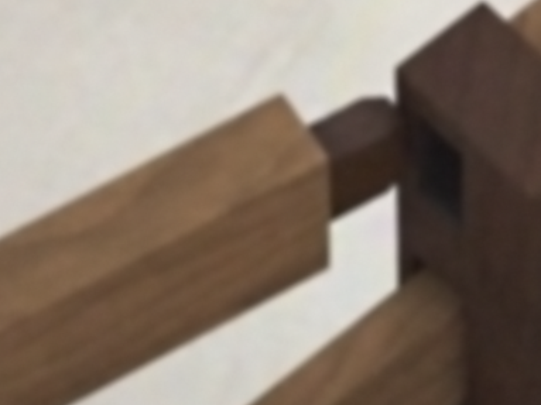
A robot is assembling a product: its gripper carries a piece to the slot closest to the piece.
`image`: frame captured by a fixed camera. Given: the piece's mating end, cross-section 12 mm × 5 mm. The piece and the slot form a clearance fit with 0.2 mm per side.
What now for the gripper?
Tilt the piece's tail end 10 degrees down in the image and 4 degrees toward the camera, pivoting on its leading end. Shift the piece 5.7 mm down in the image and 0.5 mm toward the camera. Then push it straight in.

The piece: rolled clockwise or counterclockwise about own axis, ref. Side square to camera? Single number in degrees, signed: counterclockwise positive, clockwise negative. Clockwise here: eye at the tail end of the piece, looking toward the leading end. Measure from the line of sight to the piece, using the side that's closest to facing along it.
27
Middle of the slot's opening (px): [439, 174]
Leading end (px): [397, 133]
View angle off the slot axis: 70 degrees
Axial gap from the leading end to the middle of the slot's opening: 0.7 mm
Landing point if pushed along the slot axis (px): [402, 129]
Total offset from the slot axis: 5.7 mm
